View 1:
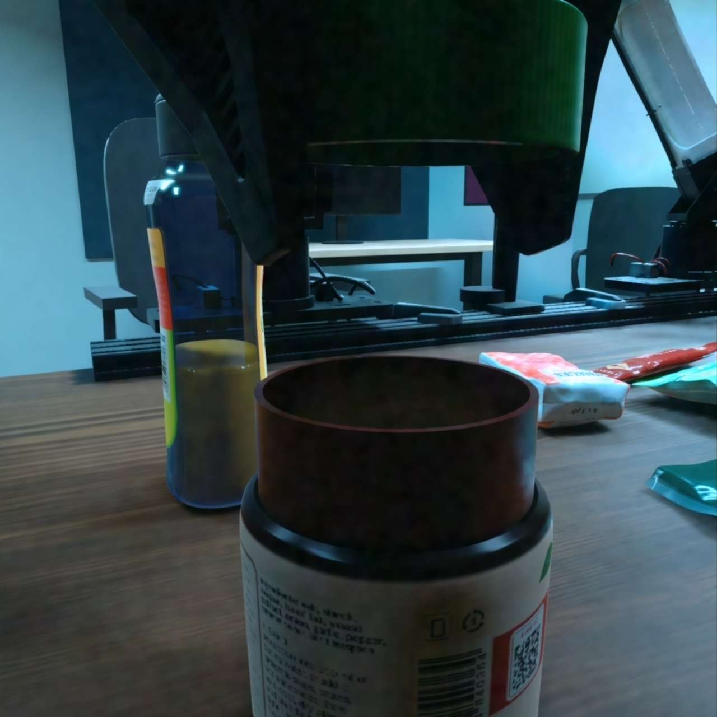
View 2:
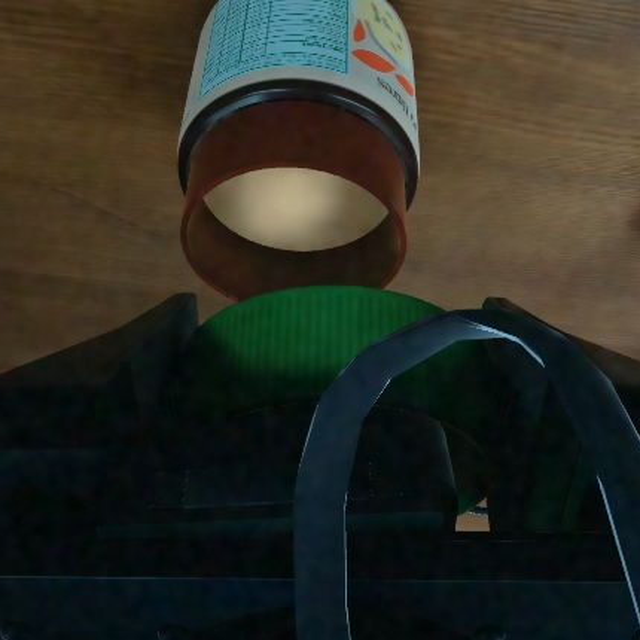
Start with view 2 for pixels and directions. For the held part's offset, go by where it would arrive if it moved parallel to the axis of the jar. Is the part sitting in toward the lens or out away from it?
in

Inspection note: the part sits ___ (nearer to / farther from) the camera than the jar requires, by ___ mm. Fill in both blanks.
Nearer to, 11 mm

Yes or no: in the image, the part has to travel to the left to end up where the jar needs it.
Yes

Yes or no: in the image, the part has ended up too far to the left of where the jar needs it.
No
